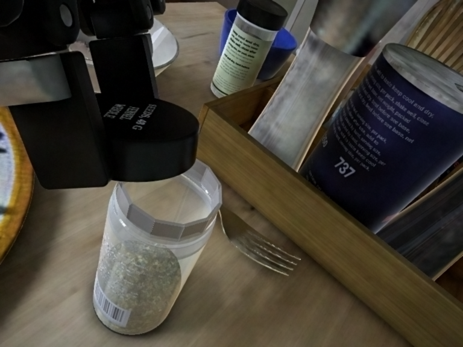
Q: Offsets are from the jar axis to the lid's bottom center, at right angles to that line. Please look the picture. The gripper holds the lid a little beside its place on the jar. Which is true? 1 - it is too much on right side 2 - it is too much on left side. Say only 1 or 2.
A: 2
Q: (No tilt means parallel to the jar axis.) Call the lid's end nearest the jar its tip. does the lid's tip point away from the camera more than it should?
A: no
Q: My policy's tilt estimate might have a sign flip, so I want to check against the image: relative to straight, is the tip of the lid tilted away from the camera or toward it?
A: The tip is tilted toward the camera.
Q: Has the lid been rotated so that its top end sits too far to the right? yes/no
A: no
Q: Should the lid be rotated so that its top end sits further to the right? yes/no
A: yes
